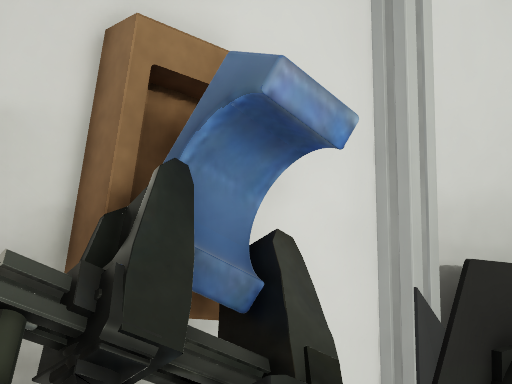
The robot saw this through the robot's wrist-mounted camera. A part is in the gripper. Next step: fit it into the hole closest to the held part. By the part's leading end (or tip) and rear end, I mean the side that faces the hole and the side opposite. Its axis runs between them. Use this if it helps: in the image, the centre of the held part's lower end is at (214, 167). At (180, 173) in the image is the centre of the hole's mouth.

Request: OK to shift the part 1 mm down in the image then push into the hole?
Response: Not yet. Tilt the part's rear end 15° up in the image and 12° away from the camera, pivoting on its leading end. Twist it 15° counterclockwise, as seen from its rear end. Then make that move, and push it straight in.
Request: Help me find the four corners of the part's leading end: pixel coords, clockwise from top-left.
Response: (228, 48), (302, 104), (201, 277), (116, 237)
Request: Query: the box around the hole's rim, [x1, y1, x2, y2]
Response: [119, 63, 232, 278]
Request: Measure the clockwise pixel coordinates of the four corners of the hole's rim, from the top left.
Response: (151, 63), (232, 92), (207, 278), (119, 267)
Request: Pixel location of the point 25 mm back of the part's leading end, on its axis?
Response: (255, 188)
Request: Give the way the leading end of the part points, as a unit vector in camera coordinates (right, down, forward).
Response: [-0.47, -0.24, 0.85]
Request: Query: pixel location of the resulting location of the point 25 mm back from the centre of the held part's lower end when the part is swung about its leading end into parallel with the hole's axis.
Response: (271, 161)
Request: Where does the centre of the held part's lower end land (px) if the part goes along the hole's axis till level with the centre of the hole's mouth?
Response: (181, 171)
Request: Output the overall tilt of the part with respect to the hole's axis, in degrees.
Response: 19°
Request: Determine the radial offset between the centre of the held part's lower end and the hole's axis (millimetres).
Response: 1 mm
